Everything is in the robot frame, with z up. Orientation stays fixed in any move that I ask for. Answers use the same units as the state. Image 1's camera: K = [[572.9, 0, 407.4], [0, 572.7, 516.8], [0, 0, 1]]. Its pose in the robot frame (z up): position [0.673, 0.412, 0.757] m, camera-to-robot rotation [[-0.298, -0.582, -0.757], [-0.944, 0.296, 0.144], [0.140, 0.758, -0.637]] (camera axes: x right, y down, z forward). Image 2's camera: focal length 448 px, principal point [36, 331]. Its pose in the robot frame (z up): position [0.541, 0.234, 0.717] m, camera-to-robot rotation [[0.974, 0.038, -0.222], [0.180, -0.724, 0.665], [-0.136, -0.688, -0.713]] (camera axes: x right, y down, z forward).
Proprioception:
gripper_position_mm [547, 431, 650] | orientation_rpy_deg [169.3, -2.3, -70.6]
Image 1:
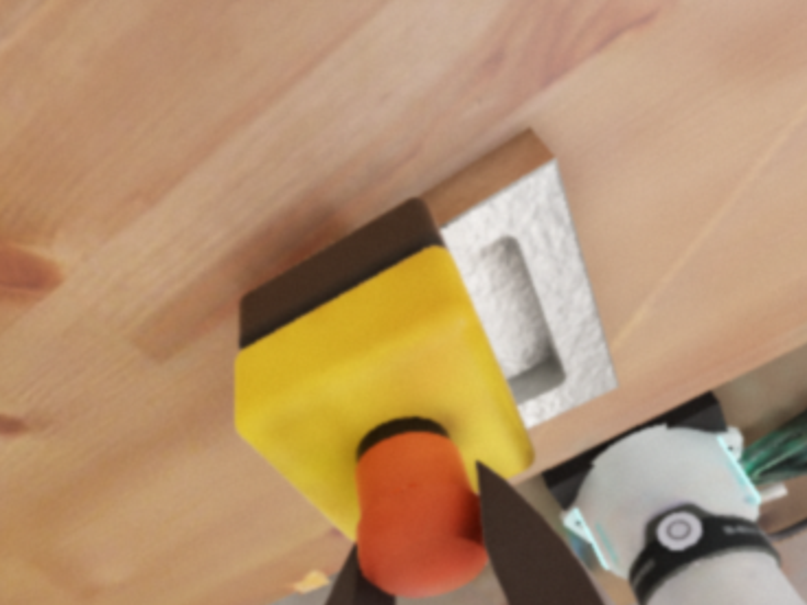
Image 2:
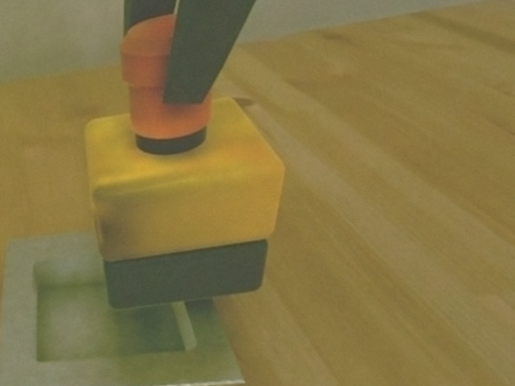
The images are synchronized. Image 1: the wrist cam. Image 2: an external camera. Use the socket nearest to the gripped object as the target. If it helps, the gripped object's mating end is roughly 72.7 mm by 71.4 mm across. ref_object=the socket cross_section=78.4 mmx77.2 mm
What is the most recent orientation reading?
[169.3, -2.3, -70.6]
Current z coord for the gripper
650
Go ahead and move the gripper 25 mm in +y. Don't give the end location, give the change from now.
[0, 25, 0]
